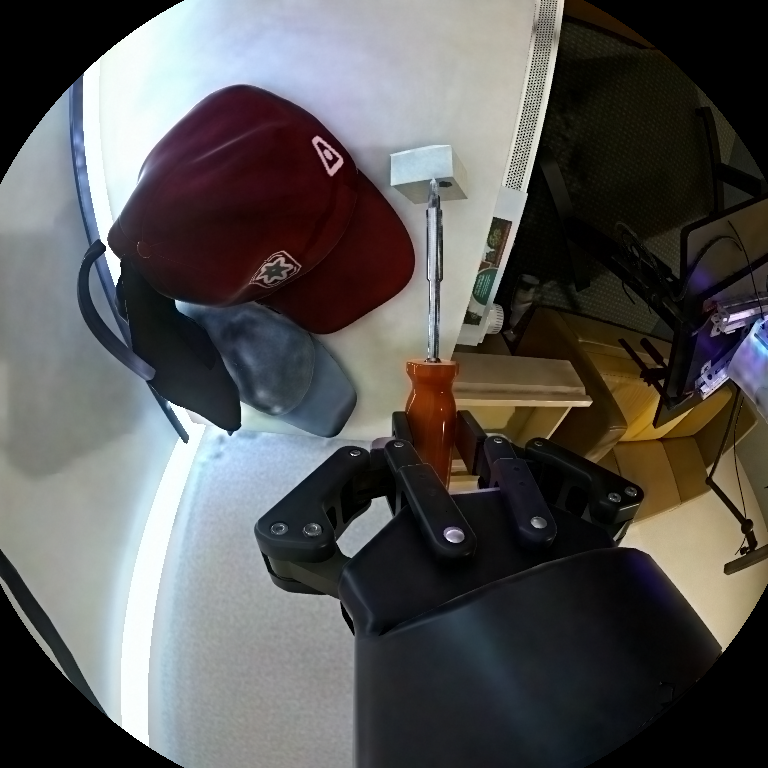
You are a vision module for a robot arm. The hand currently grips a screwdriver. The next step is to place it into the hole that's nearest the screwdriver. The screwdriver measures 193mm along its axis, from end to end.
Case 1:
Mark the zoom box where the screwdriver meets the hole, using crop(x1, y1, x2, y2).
crop(370, 120, 470, 220)
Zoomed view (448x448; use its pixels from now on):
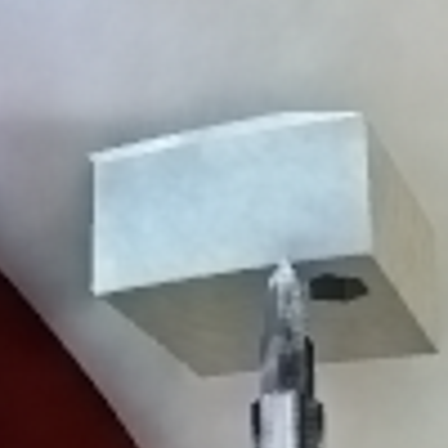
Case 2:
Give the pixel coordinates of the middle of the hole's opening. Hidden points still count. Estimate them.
(334,288)
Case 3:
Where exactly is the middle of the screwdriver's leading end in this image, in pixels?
(284,259)
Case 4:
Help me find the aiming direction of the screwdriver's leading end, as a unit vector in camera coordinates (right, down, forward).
[0.01, -0.98, -0.21]
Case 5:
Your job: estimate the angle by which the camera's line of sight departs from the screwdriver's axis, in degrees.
62
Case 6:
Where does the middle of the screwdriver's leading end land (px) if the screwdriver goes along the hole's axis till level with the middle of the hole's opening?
(283,222)
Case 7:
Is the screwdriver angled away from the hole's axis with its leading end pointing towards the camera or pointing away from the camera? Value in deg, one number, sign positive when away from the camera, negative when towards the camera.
0
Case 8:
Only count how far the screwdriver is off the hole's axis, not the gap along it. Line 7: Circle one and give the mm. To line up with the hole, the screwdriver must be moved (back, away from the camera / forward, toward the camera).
Back, away from the camera, 20.7 mm
